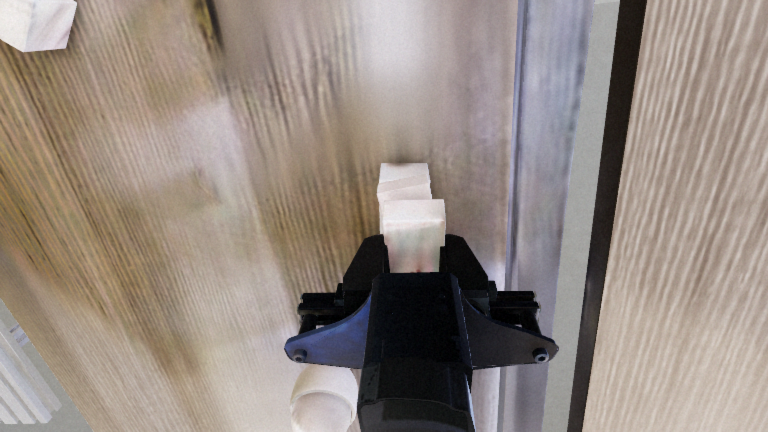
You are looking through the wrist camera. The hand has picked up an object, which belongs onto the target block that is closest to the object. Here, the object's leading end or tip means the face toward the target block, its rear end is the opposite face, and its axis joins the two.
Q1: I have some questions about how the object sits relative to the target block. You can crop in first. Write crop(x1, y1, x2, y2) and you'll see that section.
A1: crop(320, 120, 530, 330)
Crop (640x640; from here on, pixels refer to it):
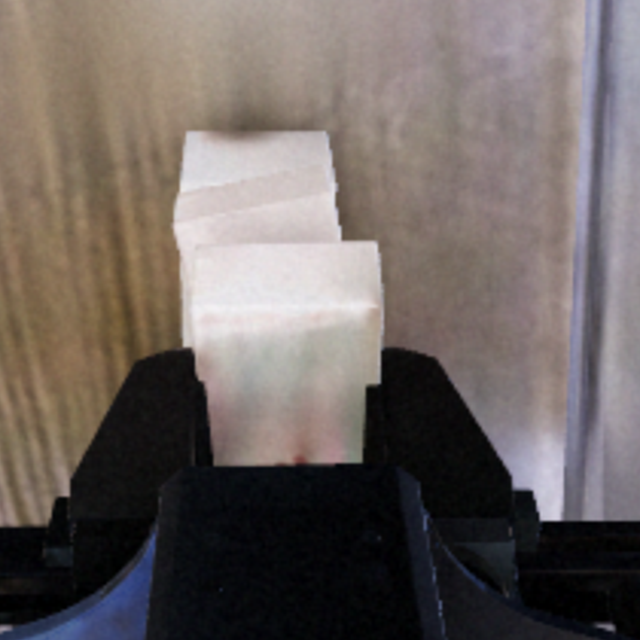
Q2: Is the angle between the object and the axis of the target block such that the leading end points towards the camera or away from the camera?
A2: Towards
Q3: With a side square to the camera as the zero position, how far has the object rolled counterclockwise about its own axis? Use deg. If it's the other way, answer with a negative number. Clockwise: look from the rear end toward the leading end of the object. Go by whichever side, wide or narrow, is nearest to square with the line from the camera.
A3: 0
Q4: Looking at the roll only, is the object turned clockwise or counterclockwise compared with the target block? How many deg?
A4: 10 degrees clockwise
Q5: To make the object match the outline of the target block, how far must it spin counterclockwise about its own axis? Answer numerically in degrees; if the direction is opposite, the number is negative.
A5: 10
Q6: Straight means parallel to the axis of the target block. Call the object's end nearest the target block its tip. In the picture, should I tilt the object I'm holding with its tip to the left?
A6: Yes
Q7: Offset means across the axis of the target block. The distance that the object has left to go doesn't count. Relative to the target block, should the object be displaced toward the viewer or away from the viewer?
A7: Away from the viewer
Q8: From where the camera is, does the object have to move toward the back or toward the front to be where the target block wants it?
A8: back
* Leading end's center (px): (288, 370)
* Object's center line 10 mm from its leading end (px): (289, 414)
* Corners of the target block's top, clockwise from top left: (169, 224), (333, 191), (386, 465), (239, 490)
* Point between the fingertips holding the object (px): (289, 400)
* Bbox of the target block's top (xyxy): [169, 191, 386, 490]
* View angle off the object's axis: 47 degrees
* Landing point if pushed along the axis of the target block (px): (286, 330)
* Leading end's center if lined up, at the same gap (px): (285, 392)
